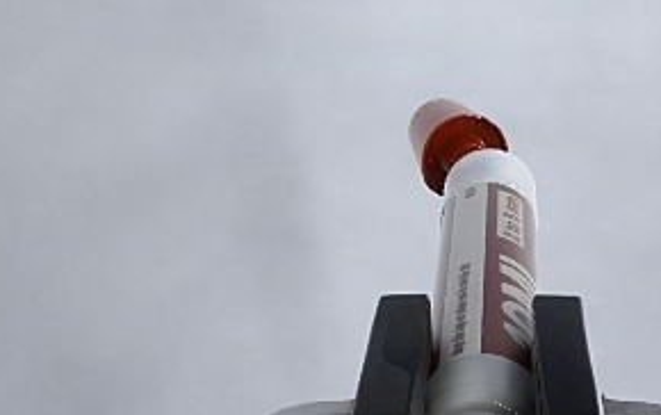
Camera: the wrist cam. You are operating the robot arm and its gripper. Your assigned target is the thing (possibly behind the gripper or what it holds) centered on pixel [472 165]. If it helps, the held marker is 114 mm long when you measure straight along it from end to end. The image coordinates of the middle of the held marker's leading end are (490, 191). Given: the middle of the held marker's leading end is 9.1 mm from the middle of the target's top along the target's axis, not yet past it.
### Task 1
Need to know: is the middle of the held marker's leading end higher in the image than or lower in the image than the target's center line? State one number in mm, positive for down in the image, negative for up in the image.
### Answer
2.8

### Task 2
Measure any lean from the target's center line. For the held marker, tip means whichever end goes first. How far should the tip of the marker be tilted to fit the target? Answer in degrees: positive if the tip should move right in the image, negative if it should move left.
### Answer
-16°

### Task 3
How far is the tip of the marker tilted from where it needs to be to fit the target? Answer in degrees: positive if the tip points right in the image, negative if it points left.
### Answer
+16°

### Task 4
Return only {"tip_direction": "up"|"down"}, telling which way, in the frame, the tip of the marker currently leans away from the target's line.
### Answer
{"tip_direction": "up"}

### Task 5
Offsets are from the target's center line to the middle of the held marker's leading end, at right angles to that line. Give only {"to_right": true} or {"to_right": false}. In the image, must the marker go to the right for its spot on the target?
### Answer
{"to_right": false}

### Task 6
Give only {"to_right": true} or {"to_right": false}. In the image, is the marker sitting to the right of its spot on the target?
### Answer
{"to_right": true}
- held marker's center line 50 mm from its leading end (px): (485, 307)
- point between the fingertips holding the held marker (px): (480, 356)
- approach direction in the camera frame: [-0.25, -0.33, 0.91]
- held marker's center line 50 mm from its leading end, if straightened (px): (570, 281)
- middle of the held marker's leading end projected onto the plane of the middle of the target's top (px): (478, 178)
